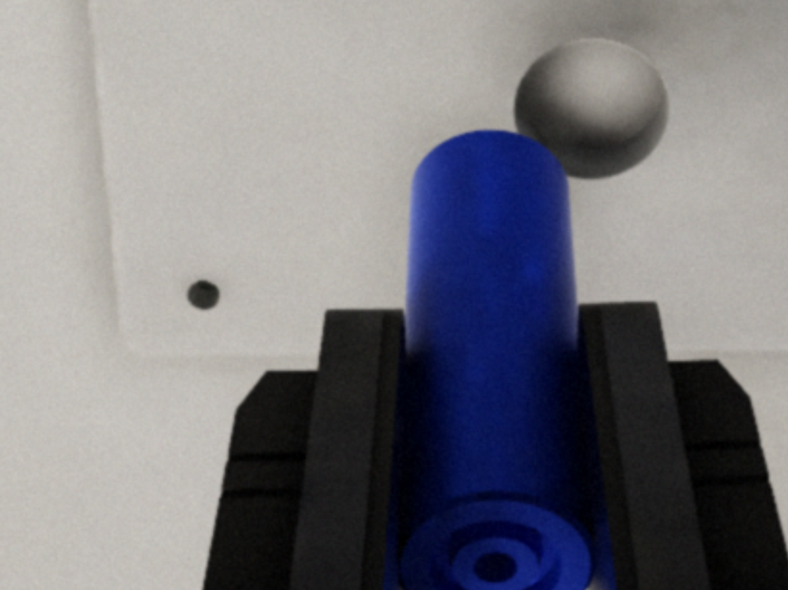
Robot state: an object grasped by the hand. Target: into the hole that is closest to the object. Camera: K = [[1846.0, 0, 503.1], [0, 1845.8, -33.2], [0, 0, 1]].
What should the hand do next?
Swing the object's rear end 9° toward the viewer, pivoting on its leading end. Shift the object 1.14 cm to the right. Then push it straight in.
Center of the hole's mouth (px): [592, 110]
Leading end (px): [489, 191]
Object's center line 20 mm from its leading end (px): [491, 323]
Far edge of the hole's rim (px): [594, 179]
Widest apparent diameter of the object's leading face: 158 px
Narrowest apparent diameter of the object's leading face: 125 px
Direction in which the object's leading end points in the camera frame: [-0.02, -0.52, 0.86]
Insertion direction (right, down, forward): [0.00, -0.37, 0.93]
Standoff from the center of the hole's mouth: 1.77 cm
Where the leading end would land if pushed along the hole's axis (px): [490, 114]
